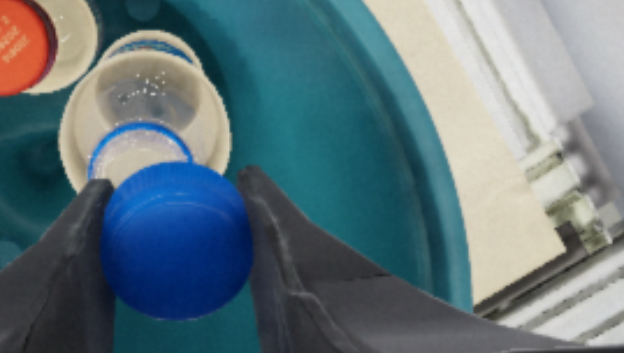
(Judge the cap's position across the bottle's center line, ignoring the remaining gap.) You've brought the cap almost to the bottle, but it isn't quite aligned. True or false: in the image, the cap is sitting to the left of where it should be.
False
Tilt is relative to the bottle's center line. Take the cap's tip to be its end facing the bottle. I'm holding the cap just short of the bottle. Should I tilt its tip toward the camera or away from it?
Away from the camera.
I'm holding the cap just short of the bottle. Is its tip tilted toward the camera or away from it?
Toward the camera.
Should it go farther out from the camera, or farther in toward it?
Farther out from the camera, 2 mm.
